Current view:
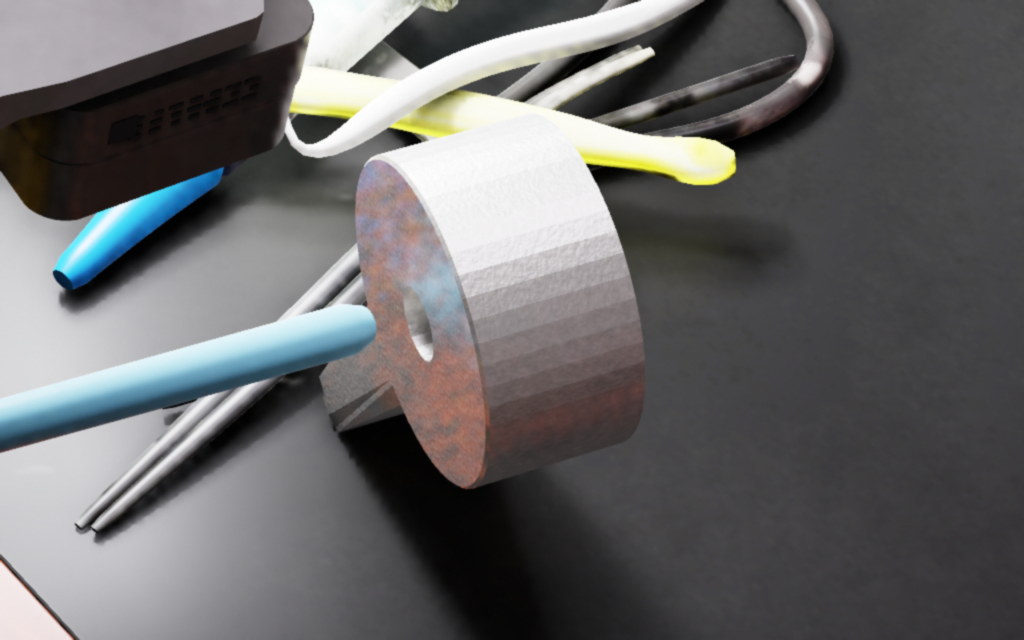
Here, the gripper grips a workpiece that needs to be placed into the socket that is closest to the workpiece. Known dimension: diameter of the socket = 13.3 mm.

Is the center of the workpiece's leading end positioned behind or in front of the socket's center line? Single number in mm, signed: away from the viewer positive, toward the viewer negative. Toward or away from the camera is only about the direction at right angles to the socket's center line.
7
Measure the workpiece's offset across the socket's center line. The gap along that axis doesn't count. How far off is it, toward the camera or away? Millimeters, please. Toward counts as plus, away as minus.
-7 mm
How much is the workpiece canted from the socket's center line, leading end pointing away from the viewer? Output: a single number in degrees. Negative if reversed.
21
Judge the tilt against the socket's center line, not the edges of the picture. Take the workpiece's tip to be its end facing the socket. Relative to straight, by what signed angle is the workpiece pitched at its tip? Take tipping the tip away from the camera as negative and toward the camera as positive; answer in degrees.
-21°
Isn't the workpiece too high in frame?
Yes
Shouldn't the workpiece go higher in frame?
No
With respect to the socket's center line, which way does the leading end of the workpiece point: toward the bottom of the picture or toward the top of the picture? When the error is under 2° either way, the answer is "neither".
neither
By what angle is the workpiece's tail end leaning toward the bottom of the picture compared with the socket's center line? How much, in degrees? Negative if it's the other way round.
0
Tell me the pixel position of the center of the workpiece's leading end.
(364, 325)
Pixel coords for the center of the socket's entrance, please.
(418, 323)
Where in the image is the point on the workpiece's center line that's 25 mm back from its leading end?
(247, 357)
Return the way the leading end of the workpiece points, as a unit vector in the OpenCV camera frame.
[0.75, -0.21, 0.62]
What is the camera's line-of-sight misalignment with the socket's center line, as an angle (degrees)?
74°
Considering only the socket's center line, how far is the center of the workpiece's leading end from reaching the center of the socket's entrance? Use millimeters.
7 mm
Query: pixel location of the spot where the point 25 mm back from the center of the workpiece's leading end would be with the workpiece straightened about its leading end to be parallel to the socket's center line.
(227, 364)
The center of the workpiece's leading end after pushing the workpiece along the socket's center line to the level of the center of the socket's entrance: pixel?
(403, 313)
